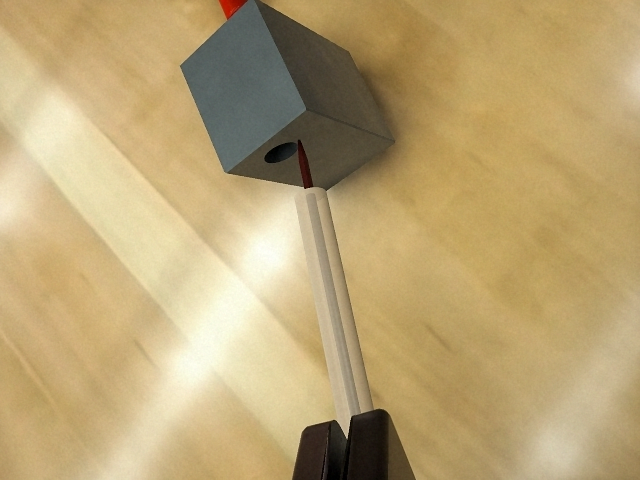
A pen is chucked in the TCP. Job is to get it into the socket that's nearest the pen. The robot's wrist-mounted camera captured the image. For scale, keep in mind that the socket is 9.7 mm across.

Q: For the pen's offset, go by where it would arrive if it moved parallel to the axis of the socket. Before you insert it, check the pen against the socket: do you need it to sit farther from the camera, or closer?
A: Farther

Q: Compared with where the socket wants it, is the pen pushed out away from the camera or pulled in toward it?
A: Pulled in

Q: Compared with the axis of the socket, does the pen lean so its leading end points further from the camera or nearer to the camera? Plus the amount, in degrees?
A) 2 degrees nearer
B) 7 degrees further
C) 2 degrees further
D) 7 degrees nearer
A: B

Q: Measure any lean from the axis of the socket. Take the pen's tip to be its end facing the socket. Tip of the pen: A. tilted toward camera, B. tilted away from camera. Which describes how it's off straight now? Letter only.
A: B

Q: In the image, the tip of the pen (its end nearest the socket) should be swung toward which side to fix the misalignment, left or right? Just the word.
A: left

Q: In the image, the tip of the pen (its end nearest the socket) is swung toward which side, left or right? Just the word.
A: right

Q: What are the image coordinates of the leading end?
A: (299, 140)

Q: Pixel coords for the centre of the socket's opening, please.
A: (281, 152)

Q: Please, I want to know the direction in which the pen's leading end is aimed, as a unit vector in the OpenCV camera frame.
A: [-0.19, -0.90, 0.39]

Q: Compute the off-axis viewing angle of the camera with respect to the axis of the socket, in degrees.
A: 65 degrees

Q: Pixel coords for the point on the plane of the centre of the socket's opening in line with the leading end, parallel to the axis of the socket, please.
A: (297, 136)
